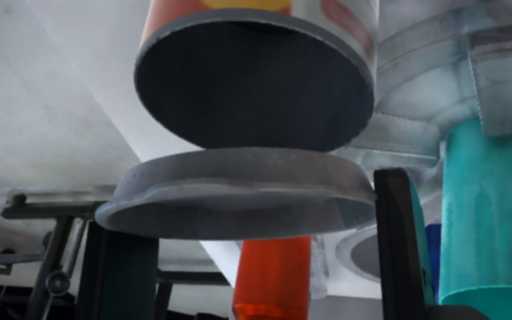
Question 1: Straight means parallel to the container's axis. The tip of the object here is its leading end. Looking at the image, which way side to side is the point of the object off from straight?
Left
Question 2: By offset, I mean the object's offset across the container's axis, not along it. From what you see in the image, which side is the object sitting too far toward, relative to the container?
The right
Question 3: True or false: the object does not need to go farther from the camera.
False
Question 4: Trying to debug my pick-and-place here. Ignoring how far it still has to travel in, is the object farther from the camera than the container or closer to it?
Closer
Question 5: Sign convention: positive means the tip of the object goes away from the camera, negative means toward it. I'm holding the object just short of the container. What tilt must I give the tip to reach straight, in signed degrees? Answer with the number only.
12
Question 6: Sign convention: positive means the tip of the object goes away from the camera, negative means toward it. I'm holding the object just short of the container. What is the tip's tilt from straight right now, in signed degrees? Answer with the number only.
-12
